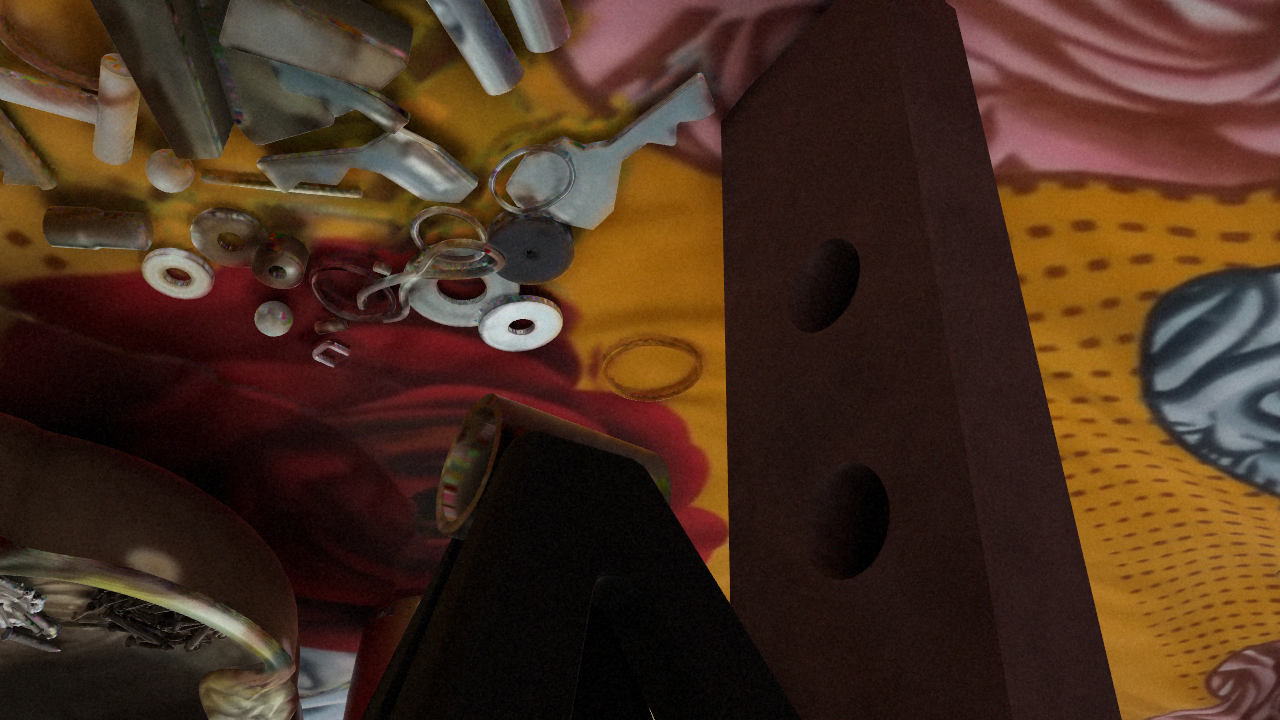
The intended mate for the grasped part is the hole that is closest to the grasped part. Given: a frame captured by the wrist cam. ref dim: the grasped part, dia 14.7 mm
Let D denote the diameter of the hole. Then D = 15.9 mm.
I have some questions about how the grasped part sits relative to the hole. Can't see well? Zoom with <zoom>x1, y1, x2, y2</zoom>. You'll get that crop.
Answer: <zoom>530, 40, 1210, 720</zoom>
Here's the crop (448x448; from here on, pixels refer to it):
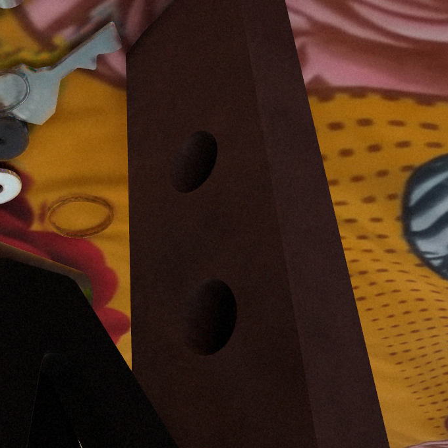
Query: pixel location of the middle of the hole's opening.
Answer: (206, 316)
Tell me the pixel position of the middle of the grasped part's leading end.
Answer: (67, 312)
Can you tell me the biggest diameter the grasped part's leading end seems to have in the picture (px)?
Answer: 89 px
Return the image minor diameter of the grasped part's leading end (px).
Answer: 44 px
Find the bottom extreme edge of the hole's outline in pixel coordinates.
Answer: (198, 354)
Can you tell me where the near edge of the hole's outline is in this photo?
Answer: (235, 322)
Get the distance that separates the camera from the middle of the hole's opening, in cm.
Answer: 11.6 cm
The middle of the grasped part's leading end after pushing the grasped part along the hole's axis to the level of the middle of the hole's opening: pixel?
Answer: (211, 348)
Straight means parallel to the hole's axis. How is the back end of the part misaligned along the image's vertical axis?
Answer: Tilted up
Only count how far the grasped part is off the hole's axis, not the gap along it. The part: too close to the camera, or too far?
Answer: Too close
